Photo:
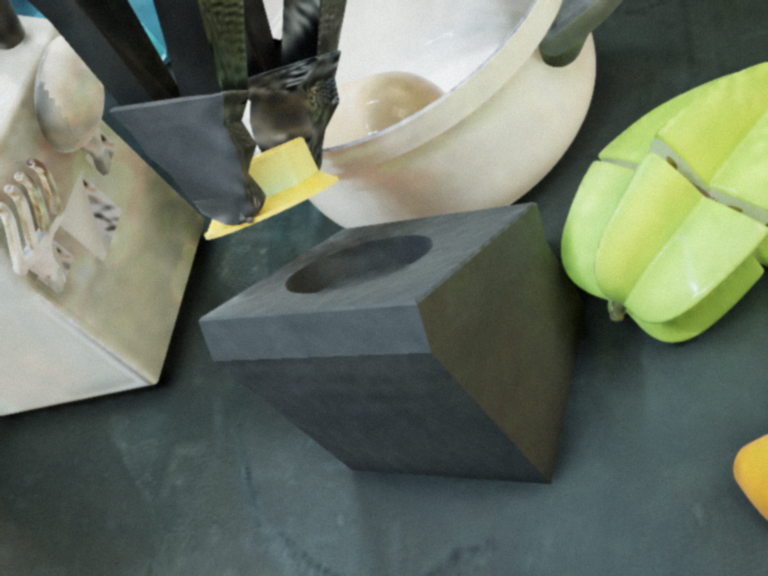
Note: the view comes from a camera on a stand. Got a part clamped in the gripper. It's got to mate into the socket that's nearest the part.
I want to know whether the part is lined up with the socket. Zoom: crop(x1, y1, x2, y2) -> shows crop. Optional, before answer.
crop(100, 0, 540, 440)
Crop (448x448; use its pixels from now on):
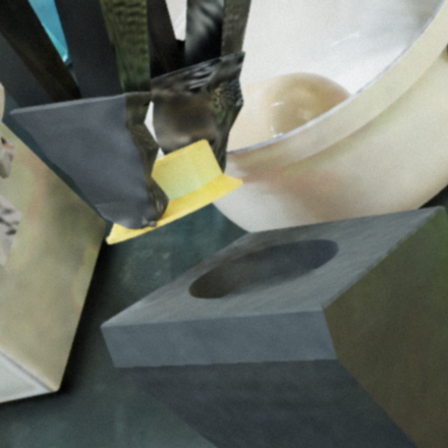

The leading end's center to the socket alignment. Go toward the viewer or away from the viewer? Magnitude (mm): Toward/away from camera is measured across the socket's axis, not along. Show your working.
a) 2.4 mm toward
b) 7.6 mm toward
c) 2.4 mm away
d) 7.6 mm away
Leading end at (175, 212), socket at (263, 267)
Gap along the axis ≈ 17.1 mm
Pushed straight in, it lands at (198, 280)
Its miss has a component of 7.8 px away from the viewer
Scale that way ≈ 1.03 px/mm
Offset = 7.8 / 1.03 = 7.6 mm
Final answer: b

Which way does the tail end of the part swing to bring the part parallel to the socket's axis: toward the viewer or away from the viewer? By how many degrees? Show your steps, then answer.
If it were straight, the part would be seen about 81° from end-on
It's seen about 85° from end-on
Its tail end leans 85 - 81 = 4° away from the viewer, so its leading end points toward the viewer
Final answer: 4 degrees toward

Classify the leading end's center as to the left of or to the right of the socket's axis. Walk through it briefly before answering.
Leading end at (175, 212), socket at (263, 267)
Gap along the axis ≈ 17.1 mm
Pushed straight in, it lands at (198, 280)
Its miss has a component of 66.3 px to the left
Scale that way ≈ 4.26 px/mm
Offset = 66.3 / 4.26 = 15.6 mm
Final answer: left

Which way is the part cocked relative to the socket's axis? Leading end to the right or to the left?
right

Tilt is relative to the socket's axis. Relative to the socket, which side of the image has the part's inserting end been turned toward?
Right

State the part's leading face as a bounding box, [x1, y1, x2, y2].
[107, 182, 242, 244]

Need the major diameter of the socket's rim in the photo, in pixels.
158

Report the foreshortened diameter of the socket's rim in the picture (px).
39

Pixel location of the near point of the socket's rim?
(273, 286)

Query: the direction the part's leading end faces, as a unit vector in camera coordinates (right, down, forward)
[0.40, 0.89, 0.21]

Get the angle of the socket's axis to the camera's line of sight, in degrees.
76

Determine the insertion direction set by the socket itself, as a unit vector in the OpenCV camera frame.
[0.28, 0.92, 0.28]

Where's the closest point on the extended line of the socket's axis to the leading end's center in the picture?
(242, 197)

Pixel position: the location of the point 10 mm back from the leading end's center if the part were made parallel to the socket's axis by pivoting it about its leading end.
(162, 171)
